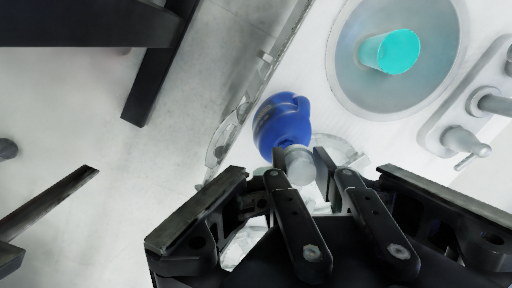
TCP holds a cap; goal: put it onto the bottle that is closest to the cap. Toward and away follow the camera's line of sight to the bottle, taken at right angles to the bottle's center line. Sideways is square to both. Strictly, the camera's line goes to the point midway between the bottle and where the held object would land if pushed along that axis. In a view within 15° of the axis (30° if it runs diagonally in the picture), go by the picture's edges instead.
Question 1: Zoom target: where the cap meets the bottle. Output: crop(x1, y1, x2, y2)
crop(240, 110, 340, 210)
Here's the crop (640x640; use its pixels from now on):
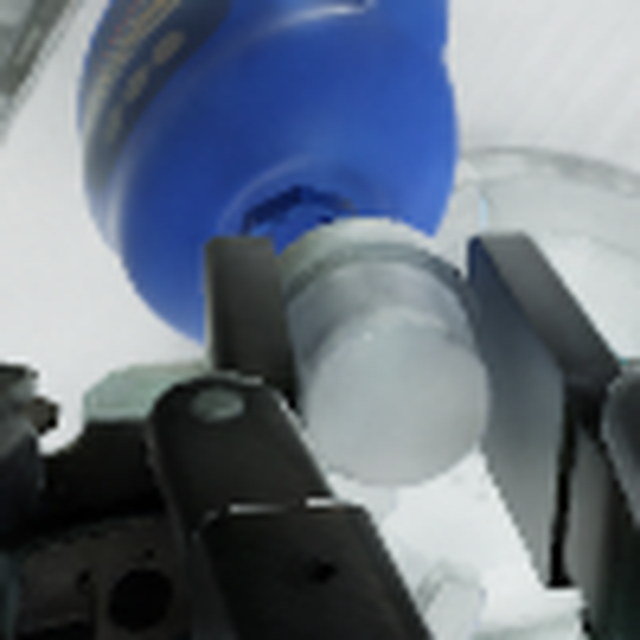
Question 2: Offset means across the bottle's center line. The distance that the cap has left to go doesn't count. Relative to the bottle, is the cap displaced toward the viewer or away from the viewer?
Toward the viewer
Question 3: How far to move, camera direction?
6 mm away from the camera.
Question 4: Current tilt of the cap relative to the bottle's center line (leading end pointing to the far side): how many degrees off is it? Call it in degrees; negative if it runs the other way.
+4
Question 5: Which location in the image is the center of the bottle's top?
(309, 272)
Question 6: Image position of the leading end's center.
(359, 318)
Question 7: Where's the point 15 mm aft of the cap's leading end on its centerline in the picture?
(382, 371)
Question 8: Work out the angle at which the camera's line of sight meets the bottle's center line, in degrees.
25
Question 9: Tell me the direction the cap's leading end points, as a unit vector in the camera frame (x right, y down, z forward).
[0.00, -0.31, 0.95]
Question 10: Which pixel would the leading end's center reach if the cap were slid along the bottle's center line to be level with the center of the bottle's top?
(321, 226)
